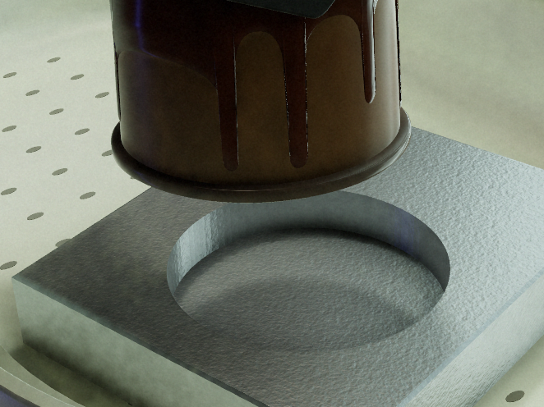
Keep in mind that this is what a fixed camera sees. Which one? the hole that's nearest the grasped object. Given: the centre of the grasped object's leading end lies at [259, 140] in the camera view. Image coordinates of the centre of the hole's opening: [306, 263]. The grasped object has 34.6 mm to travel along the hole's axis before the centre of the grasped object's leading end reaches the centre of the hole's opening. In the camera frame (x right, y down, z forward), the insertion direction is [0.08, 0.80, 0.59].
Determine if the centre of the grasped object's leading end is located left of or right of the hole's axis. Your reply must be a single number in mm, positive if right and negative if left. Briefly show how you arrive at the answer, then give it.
Bottom at [259, 140], hole at [306, 263]
Gap along the axis ≈ 34.6 mm
Pushed straight in, it lands at [264, 273]
Its miss has a component of 42.2 px left
Scale that way ≈ 4.43 px/mm
Offset = 42.2 / 4.43 = 9.5 mm
So: -9.5

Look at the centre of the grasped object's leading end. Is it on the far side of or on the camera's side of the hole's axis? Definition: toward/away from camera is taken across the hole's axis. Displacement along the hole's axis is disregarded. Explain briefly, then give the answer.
Bottom at [259, 140], hole at [306, 263]
Gap along the axis ≈ 34.6 mm
Pushed straight in, it lands at [264, 273]
Its miss has a component of 8.8 px towards the camera
Scale that way ≈ 2.58 px/mm
Offset = 8.8 / 2.58 = 3.4 mm
So: Camera's side

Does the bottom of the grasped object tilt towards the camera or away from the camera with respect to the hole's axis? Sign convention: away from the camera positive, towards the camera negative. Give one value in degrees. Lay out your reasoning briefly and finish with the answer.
If it were straight, the grasped object would be seen about 60° from end-on
It's seen about 67° from end-on
Its tail end leans 67 - 60 = 7° away from the camera, so its bottom points towards the camera
So: -7

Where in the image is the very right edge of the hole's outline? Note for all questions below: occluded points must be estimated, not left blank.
[449, 260]

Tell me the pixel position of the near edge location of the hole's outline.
[310, 353]

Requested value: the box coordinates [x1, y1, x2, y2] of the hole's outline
[167, 188, 450, 351]

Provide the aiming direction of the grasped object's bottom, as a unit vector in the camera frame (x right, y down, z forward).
[0.07, 0.87, 0.49]

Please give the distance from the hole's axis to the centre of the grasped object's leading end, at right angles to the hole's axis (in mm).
10.1
